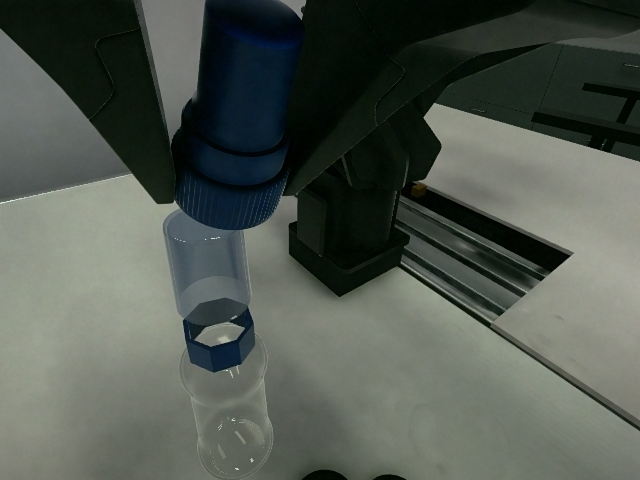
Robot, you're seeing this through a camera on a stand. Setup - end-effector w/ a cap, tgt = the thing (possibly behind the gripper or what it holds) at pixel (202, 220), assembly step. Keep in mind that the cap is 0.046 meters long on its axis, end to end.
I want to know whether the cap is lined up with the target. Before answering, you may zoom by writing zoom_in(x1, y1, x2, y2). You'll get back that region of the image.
zoom_in(30, 0, 420, 390)
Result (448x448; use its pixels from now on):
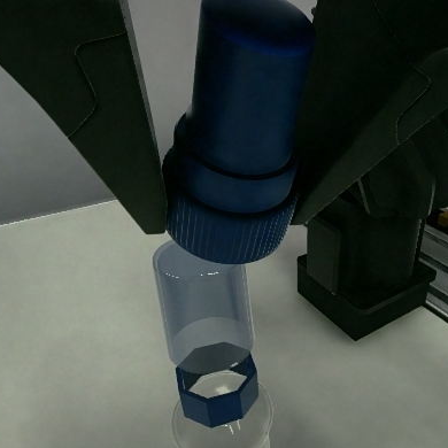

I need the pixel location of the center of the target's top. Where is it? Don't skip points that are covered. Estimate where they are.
(198, 252)

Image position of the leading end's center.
(226, 216)

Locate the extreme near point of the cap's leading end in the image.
(230, 265)

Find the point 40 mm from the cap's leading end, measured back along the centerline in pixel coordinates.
(256, 45)

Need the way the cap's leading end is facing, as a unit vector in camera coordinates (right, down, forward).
[-0.31, 0.58, 0.76]

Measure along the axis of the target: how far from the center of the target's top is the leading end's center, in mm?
7 mm

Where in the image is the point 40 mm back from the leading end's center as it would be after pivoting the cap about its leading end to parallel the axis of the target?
(206, 13)

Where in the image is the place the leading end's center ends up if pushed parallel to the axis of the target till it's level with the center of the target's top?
(229, 244)

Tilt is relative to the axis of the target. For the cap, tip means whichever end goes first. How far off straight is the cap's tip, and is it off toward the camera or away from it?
21°, away from the camera

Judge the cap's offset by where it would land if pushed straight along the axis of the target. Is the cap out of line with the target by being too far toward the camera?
No

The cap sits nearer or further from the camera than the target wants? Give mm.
Further, 2 mm.

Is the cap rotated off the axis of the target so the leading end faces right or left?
left

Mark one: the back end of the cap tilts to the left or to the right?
right

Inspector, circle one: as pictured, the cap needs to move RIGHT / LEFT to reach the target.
Left

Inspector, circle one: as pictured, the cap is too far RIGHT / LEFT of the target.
Right

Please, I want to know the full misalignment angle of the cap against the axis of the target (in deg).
23 degrees
